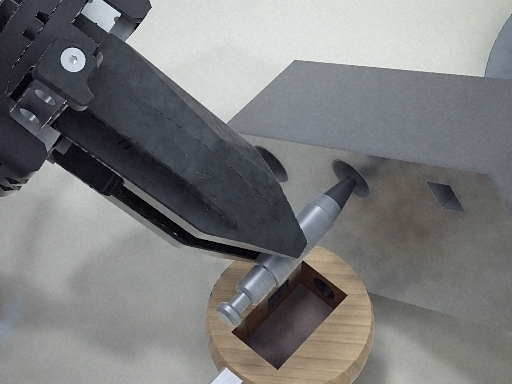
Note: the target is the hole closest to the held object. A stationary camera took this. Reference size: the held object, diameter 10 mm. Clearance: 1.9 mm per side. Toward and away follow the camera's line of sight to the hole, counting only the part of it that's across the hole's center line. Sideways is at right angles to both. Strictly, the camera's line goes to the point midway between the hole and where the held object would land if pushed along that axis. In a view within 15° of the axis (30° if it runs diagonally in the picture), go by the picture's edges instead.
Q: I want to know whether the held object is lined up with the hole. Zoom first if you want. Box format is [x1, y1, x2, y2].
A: [270, 140, 390, 260]
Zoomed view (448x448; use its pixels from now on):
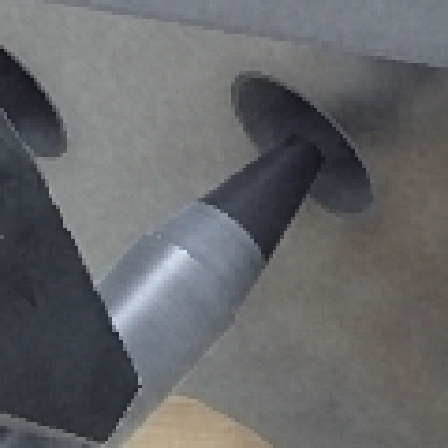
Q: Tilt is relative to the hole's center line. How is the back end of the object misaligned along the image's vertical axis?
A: Tilted down
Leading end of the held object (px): [307, 150]
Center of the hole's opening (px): [304, 146]
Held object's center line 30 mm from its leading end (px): [60, 418]
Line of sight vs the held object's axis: 67°
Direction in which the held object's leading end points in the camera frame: [0.64, -0.68, 0.35]
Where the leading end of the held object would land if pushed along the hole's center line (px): [308, 148]
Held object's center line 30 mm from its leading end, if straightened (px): [48, 406]
